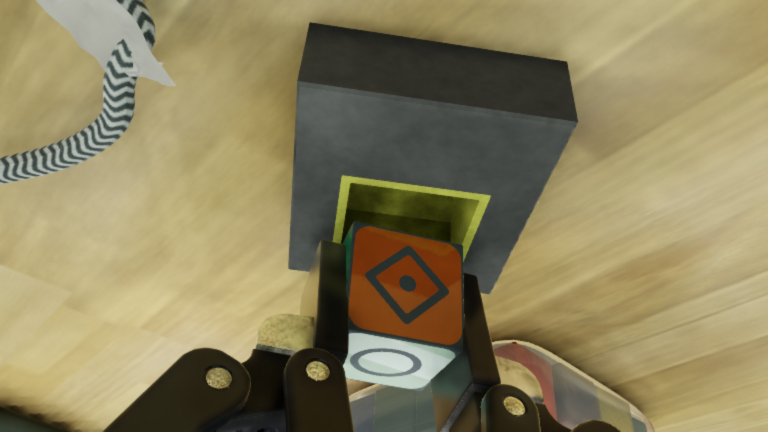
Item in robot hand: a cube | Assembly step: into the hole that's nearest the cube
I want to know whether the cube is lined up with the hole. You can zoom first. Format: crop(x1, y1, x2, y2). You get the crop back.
crop(240, 90, 520, 370)
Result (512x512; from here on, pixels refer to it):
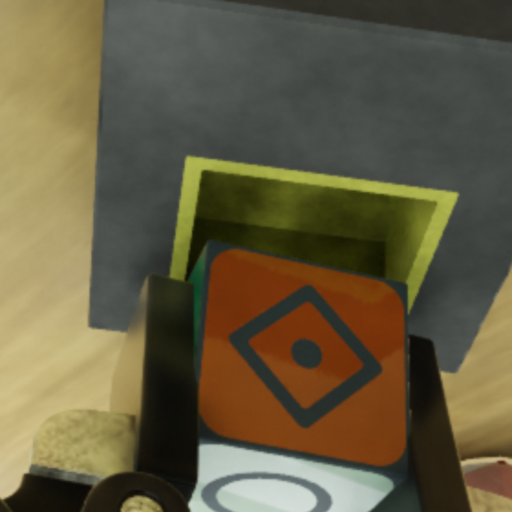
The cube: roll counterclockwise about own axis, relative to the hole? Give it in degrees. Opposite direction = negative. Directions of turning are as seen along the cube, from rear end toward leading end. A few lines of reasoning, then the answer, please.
Across its leading end, its midline runs from (181, 291) to (369, 331)
Matched to the hole, that would run from (178, 299) to (374, 323)
So it's rolled about 10° clockwise
Answer: -10
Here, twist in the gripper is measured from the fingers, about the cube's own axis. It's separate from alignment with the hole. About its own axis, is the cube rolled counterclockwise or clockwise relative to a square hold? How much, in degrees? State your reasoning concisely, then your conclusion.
Across its leading end, its midline runs from (181, 291) to (369, 331)
Square in the fingers, that would run from (181, 290) to (369, 331)
So it's rolled about 1° counterclockwise
Answer: 1° counterclockwise
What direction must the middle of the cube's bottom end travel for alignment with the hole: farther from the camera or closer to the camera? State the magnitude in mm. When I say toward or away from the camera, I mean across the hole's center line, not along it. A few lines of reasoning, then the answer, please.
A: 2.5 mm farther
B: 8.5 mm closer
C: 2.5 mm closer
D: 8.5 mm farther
Leading end at (277, 311), hole at (301, 256)
Gap along the axis ≈ 3.9 mm
Pushed straight in, it lands at (278, 290)
Its miss has a component of 34.4 px farther from the camera
Scale that way ≈ 4.07 px/mm
Offset = 34.4 / 4.07 = 8.5 mm
Answer: B
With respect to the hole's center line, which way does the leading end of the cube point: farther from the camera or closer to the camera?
closer
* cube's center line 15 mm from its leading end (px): (272, 403)
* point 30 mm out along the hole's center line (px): (292, 443)
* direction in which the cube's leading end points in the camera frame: [0.05, -0.82, 0.57]
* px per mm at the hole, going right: 7.0
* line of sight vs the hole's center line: 53°
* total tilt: 3°
